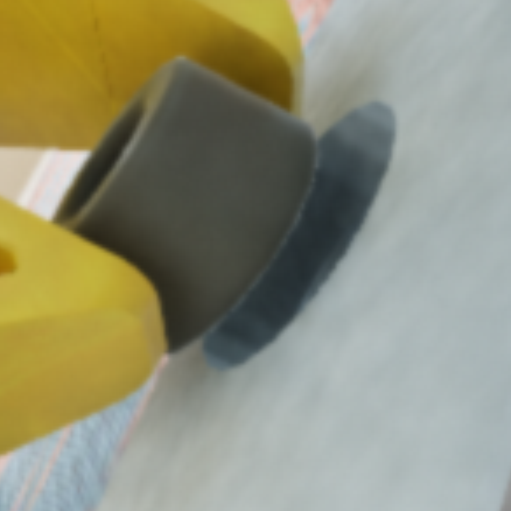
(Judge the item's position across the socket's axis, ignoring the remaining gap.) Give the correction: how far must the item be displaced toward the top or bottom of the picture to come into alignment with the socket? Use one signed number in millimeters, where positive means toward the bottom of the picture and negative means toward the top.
-3 mm

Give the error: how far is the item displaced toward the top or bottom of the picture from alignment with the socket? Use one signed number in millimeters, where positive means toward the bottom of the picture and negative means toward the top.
+3 mm

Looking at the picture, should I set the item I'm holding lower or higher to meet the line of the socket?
higher

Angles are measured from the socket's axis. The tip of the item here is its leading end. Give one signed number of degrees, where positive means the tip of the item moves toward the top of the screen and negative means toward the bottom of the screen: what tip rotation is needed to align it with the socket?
3.5

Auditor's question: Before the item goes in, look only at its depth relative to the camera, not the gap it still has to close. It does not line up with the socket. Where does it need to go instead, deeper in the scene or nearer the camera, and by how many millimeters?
Nearer the camera, 5 mm

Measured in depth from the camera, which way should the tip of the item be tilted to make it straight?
Toward the camera

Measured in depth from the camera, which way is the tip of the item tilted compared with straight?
Away from the camera
